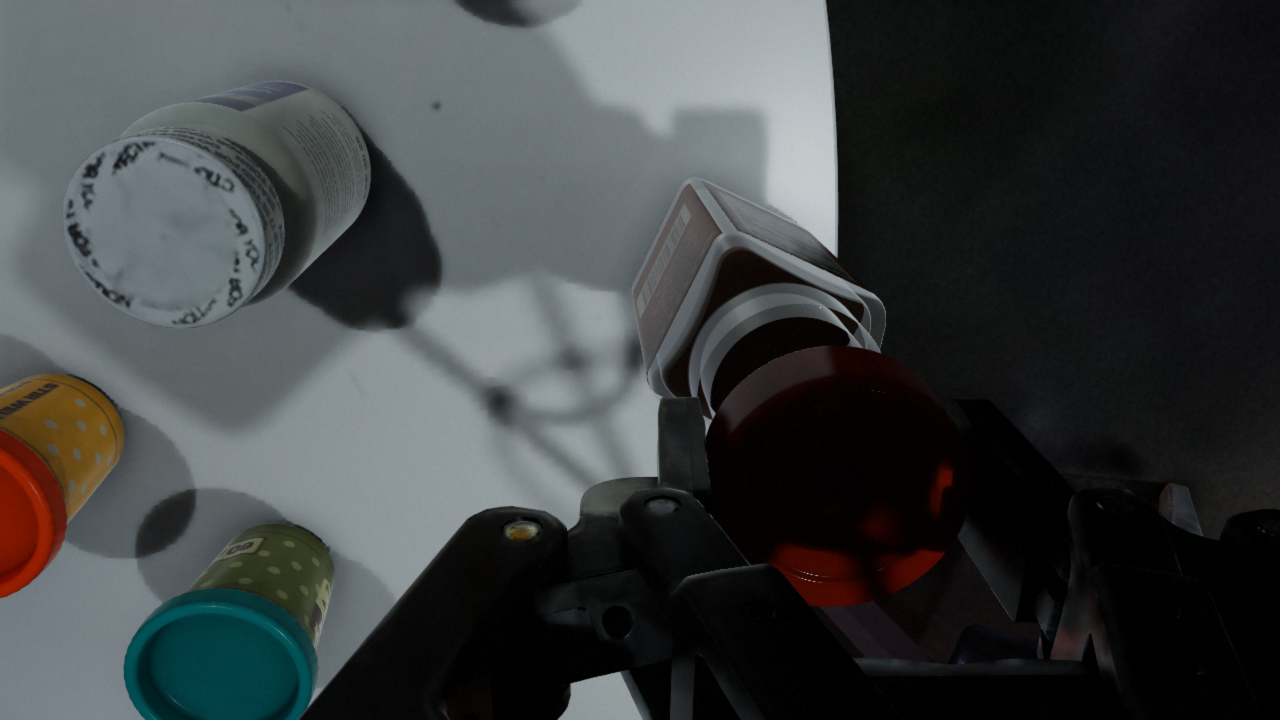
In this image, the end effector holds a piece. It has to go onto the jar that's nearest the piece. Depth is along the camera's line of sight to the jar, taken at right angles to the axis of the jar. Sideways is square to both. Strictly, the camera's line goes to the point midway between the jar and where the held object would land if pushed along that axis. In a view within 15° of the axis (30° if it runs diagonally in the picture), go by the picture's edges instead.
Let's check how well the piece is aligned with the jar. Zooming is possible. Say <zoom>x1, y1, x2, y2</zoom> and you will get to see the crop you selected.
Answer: <zoom>680, 230, 1140, 690</zoom>
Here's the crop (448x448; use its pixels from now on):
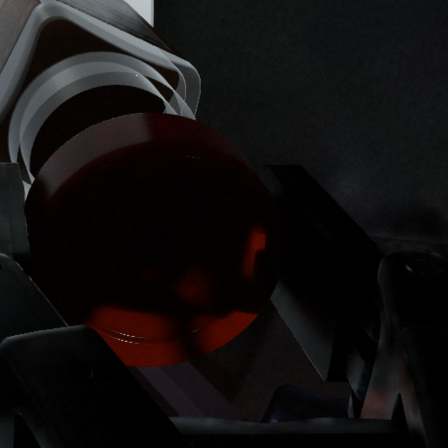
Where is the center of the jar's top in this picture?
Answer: (110, 162)
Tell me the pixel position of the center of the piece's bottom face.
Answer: (141, 224)
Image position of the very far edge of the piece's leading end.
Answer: (190, 314)
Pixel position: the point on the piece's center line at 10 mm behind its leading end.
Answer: (152, 251)
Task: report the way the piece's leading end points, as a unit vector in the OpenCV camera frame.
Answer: [-0.01, -0.37, 0.93]
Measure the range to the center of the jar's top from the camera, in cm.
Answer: 18.8 cm
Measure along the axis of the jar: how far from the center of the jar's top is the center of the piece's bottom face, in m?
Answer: 0.020 m
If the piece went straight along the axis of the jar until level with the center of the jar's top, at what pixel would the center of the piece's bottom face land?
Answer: (117, 180)
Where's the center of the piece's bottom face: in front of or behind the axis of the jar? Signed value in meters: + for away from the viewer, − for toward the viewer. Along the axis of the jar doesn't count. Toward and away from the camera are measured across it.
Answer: 0.004
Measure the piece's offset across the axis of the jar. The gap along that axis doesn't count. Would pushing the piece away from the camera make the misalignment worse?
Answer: Yes
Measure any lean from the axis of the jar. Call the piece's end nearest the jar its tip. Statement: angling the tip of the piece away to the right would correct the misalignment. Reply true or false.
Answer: false
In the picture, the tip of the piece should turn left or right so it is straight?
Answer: left
